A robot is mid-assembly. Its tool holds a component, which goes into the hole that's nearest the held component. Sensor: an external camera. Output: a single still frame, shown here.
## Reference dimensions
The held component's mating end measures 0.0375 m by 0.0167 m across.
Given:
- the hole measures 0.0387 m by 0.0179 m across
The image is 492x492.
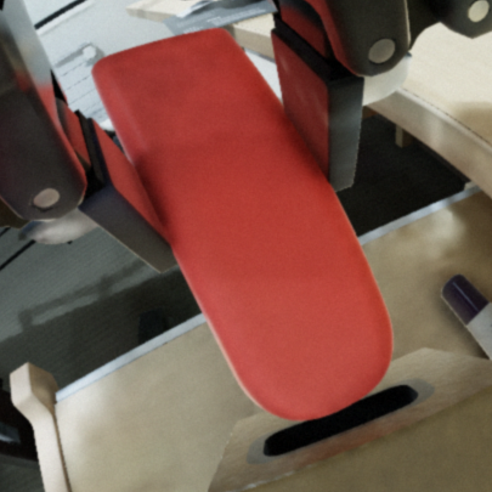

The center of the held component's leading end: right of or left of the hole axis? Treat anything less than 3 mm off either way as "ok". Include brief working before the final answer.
Leading end at (338, 404), hole at (340, 418)
Gap along the axis ≈ 4.5 mm
Pushed straight in, it lands at (344, 422)
Its miss has a component of 2.7 px right
Scale that way ≈ 4.34 px/mm
Offset = 2.7 / 4.34 = 0.6 mm
Final answer: ok

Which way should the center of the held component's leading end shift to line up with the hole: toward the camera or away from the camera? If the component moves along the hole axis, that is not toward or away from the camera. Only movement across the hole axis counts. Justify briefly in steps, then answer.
Leading end at (338, 404), hole at (340, 418)
Gap along the axis ≈ 4.5 mm
Pushed straight in, it lands at (344, 422)
Its miss has a component of 4.8 px toward the camera
Scale that way ≈ 1.35 px/mm
Offset = 4.8 / 1.35 = 3.6 mm
Final answer: away

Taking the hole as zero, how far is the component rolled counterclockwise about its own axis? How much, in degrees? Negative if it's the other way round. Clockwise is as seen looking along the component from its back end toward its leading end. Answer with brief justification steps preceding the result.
Across its leading end, its midline runs from (297, 425) to (376, 384)
Matched to the hole, that would run from (295, 423) to (381, 385)
So it's rolled about 15° counterclockwise
Final answer: 15

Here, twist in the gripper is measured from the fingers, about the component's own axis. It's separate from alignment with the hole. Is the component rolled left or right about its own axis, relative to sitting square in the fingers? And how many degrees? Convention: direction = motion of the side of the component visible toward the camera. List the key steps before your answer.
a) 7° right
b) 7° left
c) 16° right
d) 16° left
Across its leading end, its midline runs from (297, 425) to (376, 384)
Square in the fingers, that would run from (295, 423) to (381, 385)
So it's rolled about 16° right
Final answer: c

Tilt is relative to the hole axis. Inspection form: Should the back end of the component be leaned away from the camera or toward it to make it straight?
The back end should be leaned 3° toward the camera.

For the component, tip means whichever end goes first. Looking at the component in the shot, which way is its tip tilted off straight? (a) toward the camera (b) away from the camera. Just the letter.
a

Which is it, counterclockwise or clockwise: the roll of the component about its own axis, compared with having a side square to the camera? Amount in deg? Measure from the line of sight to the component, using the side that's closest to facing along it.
counterclockwise, 19°

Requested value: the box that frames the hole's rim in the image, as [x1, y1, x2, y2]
[263, 385, 417, 456]

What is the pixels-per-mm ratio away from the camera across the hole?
1.3

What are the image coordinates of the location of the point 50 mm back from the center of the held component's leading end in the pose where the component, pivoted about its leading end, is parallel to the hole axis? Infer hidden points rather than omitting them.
(254, 195)

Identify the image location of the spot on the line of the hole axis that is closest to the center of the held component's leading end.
(334, 401)
